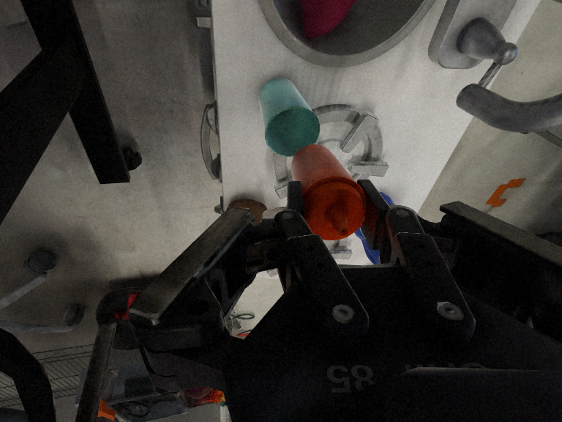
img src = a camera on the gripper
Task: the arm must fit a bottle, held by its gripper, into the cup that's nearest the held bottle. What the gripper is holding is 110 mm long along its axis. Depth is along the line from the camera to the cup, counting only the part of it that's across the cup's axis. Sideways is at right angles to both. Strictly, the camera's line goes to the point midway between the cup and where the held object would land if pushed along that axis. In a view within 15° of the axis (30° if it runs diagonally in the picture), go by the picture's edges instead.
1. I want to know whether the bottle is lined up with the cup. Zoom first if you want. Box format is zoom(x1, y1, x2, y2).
zoom(80, 40, 370, 330)
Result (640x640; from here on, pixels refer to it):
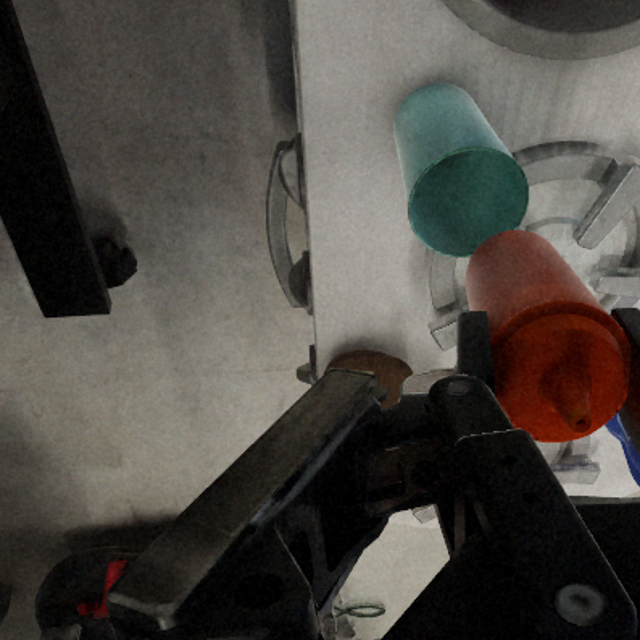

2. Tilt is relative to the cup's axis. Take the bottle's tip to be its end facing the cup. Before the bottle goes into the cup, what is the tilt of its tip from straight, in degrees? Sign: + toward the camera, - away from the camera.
-24°

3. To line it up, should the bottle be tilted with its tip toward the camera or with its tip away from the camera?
Tilt it 24° with its tip toward the camera.

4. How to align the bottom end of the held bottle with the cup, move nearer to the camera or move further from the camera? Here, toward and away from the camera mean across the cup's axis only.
Nearer

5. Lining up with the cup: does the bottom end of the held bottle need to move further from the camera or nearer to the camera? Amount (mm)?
Nearer, 5.7 mm

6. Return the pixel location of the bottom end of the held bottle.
(513, 278)

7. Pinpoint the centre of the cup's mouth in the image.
(469, 206)

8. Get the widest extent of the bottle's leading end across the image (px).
100 px

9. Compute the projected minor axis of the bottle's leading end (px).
94 px

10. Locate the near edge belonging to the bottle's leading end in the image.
(495, 233)

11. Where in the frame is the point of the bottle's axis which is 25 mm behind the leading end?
(523, 299)

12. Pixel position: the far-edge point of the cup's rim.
(488, 249)

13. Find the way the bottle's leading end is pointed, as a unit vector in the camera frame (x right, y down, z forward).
[-0.02, -0.40, 0.92]

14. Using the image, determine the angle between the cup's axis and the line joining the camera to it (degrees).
34 deg

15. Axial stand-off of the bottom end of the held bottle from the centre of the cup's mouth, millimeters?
41.5 mm

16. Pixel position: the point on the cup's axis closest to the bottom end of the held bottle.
(496, 272)

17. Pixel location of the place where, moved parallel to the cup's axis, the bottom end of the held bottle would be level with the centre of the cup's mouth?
(485, 212)
